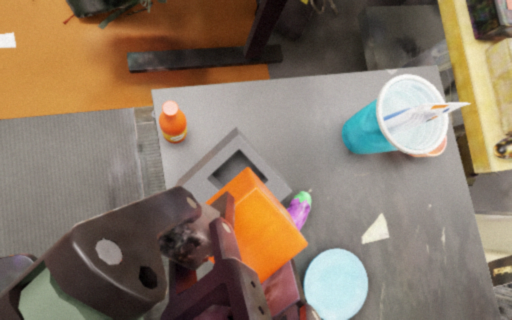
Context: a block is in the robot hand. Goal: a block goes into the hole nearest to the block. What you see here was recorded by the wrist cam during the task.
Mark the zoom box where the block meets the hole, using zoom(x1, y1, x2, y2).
zoom(100, 70, 320, 290)
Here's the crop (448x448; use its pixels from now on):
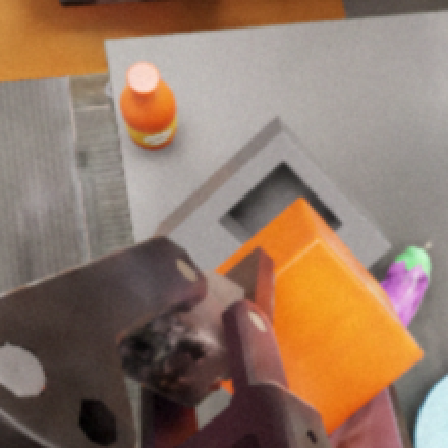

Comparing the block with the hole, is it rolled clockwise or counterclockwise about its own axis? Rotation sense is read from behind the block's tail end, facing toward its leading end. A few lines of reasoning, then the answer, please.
Across its leading end, its midline runs from (243, 332) to (346, 245)
Matched to the hole, that would run from (245, 333) to (344, 243)
So it's rolled about 2° clockwise
Answer: Clockwise

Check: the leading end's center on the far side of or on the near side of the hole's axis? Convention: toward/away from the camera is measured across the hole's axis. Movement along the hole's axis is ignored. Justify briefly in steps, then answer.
Leading end at (294, 288), hole at (281, 222)
Gap along the axis ≈ 112.4 mm
Pushed straight in, it lands at (278, 194)
Its miss has a component of 27.9 px to the near side
Scale that way ≈ 1.83 px/mm
Offset = 27.9 / 1.83 = 15.2 mm
Answer: Near side

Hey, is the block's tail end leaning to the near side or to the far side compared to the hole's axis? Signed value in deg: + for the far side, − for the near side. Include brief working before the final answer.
If it were straight, the block would be seen about 26° from end-on
It's seen about 23° from end-on
Its tail end leans 26 - 23 = 3° to the near side, so its leading end points to the far side
Answer: -3
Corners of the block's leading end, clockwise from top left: (195, 284), (301, 194), (388, 293), (288, 377)
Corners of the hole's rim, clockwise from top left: (217, 220), (283, 160), (344, 223), (279, 280)
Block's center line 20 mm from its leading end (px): (299, 314)
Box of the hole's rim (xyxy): [217, 160, 344, 280]
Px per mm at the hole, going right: 1.9
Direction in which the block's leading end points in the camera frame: [-0.12, -0.22, 0.97]
